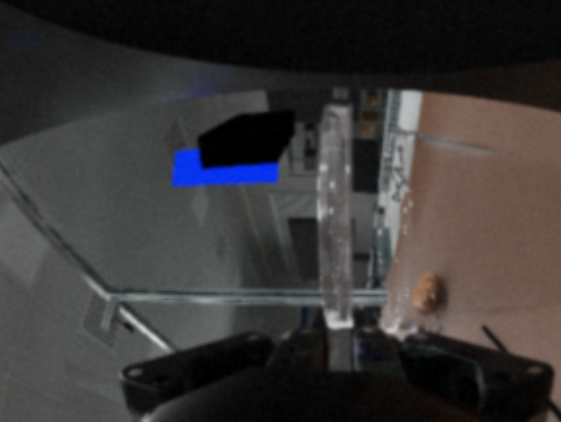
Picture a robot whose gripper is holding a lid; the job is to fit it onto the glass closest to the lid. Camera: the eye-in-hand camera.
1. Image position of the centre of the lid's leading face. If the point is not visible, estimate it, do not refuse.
[353, 215]

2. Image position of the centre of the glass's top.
[387, 230]

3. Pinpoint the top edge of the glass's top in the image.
[388, 129]

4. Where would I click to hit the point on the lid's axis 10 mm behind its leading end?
[331, 215]

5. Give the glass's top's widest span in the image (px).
206

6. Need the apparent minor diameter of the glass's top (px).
26

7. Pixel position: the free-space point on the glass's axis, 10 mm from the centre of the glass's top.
[366, 229]

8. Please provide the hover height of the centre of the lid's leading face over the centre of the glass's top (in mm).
16.4

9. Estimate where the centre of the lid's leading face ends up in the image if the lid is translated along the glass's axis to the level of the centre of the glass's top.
[389, 216]

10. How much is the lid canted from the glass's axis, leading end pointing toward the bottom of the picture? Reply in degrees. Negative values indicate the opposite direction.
-1

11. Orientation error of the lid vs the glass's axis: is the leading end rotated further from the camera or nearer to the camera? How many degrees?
1° nearer

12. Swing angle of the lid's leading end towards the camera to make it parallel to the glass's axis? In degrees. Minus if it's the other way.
-1

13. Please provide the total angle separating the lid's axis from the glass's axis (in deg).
2
